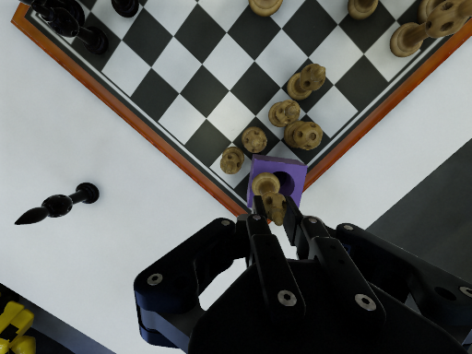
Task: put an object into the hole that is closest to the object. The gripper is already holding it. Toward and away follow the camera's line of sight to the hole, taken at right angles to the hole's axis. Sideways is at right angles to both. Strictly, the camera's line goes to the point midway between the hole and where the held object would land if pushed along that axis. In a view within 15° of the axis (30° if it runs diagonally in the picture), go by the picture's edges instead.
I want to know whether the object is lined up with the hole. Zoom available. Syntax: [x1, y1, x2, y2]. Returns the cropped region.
[190, 160, 300, 270]
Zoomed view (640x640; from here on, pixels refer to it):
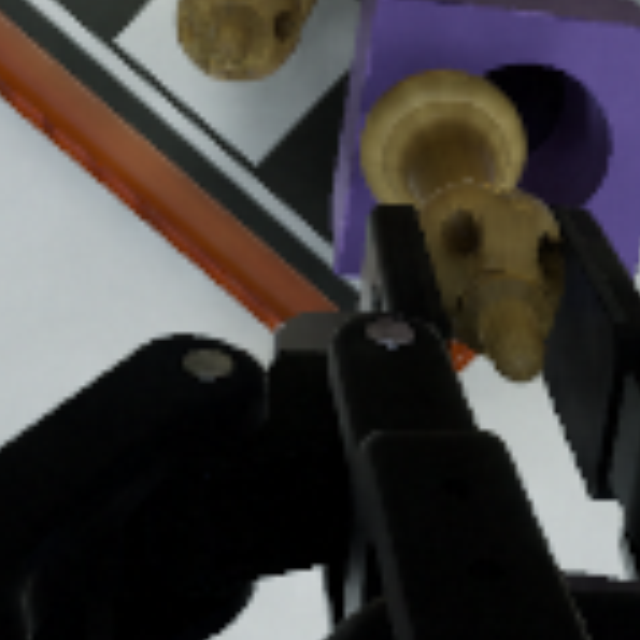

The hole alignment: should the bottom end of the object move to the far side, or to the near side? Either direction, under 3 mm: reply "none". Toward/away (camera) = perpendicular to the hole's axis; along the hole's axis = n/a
Far side

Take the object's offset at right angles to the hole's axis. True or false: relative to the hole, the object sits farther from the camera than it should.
False

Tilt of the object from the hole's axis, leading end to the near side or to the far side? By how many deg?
7° to the near side

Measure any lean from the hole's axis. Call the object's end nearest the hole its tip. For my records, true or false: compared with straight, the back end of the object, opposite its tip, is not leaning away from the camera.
False

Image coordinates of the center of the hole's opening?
[522, 148]

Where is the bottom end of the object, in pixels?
[439, 143]

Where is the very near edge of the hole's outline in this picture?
[484, 72]

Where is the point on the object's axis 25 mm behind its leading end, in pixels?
[462, 206]

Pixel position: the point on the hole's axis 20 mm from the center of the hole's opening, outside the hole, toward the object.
[544, 184]

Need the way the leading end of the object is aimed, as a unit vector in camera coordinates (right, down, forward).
[0.00, -0.34, 0.94]
